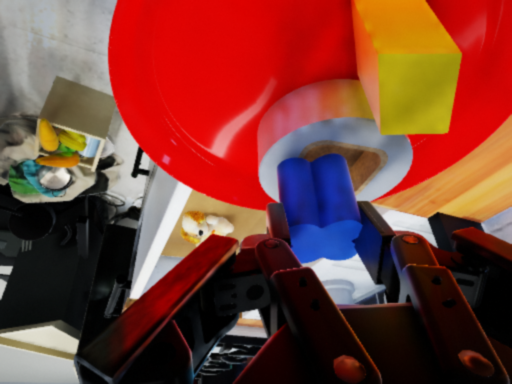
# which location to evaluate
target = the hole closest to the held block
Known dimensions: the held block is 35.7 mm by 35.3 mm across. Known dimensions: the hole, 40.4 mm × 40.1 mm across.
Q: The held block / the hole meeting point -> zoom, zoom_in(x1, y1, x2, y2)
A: zoom_in(150, 70, 420, 340)
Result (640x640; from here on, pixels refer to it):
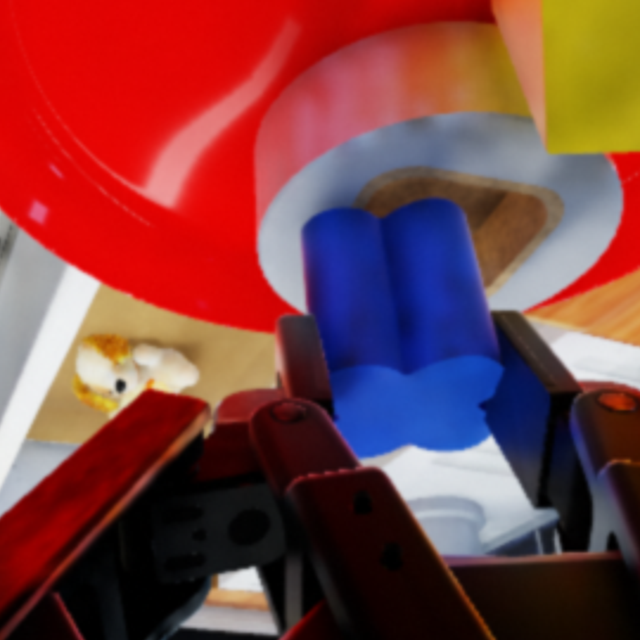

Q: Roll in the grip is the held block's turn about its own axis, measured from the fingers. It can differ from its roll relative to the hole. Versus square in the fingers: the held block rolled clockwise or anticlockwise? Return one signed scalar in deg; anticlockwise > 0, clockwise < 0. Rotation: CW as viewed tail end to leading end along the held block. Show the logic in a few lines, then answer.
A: Across its leading end, its midline runs from x=302, y=265 to x=462, y=250
Square in the fingers, that would run from x=302, y=260 to x=461, y=256
So it's rolled about 6° anticlockwise
Answer: 6

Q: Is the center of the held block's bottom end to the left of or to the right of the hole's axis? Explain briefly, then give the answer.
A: Leading end at x=382, y=258, hole at x=435, y=244
Gap along the axis ≈ 1.8 mm
Pushed straight in, it lands at x=381, y=252
Its miss has a component of 54.5 px to the left
Scale that way ≈ 4.59 px/mm
Offset = 54.5 / 4.59 = 11.9 mm
Answer: Left

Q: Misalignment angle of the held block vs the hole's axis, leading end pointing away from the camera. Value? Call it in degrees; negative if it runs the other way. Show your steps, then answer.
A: If it were straight, the held block would be seen about 54° from end-on
It's seen about 50° from end-on
Its tail end leans 54 - 50 = 4° nearer to the camera, so its leading end points further from the camera
Answer: 4

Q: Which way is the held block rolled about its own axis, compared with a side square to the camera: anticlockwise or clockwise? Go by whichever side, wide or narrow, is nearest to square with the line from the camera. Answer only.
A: Clockwise

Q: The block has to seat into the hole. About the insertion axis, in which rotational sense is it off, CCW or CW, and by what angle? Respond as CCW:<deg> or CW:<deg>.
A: CCW:22

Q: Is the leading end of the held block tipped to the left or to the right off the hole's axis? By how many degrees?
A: Left, 2°

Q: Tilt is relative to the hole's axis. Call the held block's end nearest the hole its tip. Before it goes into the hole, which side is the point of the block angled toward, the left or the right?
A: It's angled toward the left.

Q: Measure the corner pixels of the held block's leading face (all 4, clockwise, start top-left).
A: x=297, y=210, x=469, y=193, x=456, y=300, x=307, y=313

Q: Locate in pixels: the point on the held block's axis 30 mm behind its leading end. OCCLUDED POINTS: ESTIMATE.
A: x=401, y=371

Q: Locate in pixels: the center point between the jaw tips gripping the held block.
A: x=394, y=353

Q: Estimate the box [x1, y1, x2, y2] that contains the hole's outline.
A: [319, 168, 566, 305]

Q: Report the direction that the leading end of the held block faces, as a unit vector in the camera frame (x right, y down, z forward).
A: [-0.03, -0.78, 0.63]

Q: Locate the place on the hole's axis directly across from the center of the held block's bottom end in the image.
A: x=436, y=251
